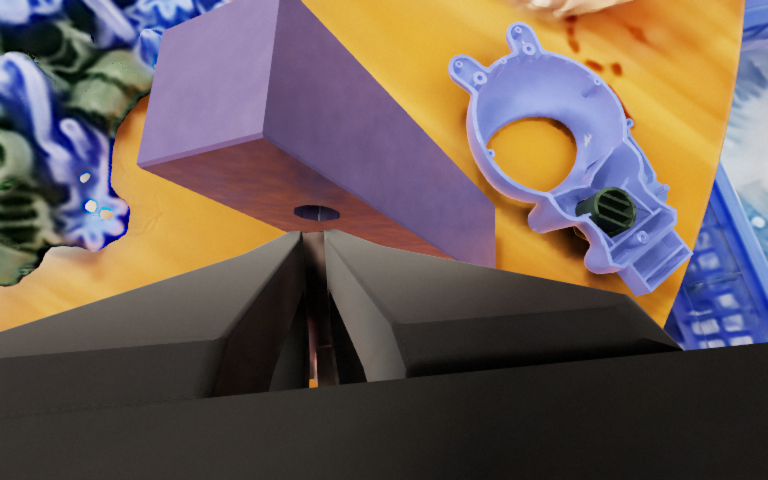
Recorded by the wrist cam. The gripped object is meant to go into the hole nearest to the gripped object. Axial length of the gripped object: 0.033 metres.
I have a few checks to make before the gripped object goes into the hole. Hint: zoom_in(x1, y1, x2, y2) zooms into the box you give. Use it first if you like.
zoom_in(200, 120, 430, 350)
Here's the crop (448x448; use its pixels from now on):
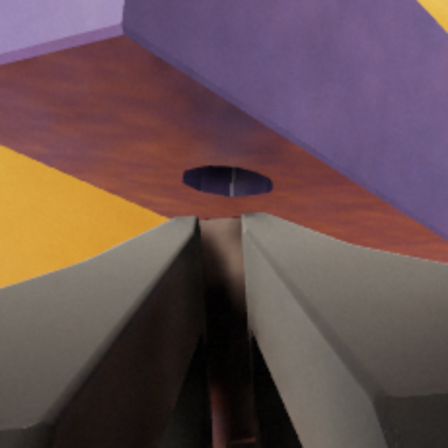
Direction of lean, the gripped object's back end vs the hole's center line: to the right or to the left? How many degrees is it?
Right, 9°
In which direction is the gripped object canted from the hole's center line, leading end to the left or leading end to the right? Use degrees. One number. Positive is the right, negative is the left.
-9
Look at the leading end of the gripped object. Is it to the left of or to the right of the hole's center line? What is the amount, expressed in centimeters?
Left, 0.03 cm
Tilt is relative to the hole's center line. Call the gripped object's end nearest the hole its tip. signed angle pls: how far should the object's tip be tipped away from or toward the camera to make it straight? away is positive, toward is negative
+18°
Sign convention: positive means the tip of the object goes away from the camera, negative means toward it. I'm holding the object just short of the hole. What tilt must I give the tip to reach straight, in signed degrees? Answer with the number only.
18
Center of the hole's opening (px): (227, 182)
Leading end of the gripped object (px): (220, 218)
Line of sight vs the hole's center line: 71°
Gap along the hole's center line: 0.42 cm
